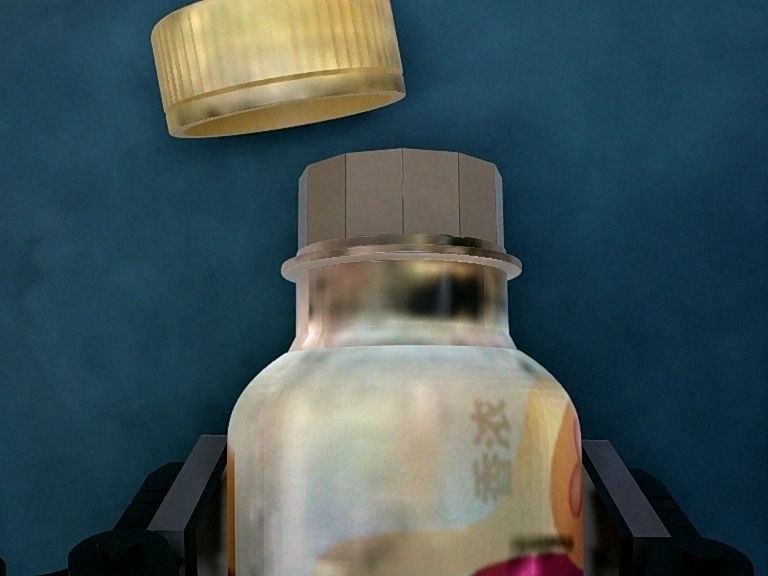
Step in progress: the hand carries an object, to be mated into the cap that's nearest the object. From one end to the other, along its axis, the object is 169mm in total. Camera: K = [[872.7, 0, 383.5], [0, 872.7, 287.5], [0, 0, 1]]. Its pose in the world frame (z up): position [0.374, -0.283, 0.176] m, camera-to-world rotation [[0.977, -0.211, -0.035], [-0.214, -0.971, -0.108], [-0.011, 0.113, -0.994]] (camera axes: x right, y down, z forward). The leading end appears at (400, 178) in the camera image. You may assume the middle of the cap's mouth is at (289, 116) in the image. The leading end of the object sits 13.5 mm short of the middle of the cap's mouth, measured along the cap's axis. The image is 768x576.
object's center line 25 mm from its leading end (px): (402, 326)
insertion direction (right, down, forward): [-0.17, -0.98, -0.11]
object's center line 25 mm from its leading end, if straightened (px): (425, 323)
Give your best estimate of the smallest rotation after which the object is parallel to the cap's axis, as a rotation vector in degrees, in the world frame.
[15, -1, 9]
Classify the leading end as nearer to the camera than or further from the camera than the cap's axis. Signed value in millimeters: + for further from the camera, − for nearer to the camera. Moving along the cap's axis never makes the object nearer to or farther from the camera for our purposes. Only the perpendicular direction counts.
-0.6
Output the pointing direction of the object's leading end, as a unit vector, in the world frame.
[0.19, 0.95, -0.26]
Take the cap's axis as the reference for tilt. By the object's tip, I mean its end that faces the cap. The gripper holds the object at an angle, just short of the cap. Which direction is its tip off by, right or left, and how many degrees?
Right, 10 degrees
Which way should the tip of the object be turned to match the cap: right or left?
Left
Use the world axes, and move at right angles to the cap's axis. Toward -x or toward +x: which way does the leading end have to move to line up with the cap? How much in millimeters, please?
16.5 mm -x
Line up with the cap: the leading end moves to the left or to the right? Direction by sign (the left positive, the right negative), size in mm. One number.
16.5
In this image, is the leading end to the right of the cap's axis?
yes
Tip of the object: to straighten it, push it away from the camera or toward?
Toward
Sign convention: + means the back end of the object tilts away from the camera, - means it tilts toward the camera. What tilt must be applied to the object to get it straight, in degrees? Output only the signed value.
+15
